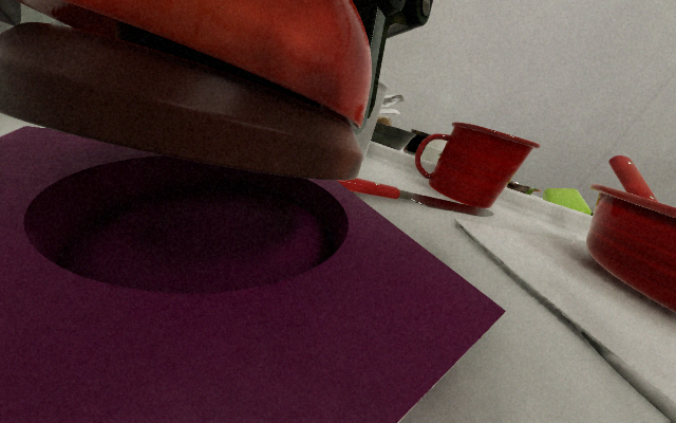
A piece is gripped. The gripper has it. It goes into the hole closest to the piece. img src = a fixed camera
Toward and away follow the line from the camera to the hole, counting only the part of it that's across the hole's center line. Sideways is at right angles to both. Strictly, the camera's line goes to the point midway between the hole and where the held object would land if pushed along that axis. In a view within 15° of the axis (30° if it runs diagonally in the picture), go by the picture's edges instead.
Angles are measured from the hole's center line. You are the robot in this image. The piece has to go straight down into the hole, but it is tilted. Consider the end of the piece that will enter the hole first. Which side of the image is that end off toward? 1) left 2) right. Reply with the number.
1
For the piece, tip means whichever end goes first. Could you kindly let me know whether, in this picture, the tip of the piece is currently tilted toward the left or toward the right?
The tip is tilted toward the left.
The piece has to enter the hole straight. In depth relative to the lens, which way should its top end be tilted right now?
Toward the lens
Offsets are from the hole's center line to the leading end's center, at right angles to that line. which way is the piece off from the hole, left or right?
left
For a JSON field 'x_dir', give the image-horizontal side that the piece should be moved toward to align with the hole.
right
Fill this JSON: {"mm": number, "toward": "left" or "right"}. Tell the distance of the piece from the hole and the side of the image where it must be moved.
{"mm": 1, "toward": "right"}
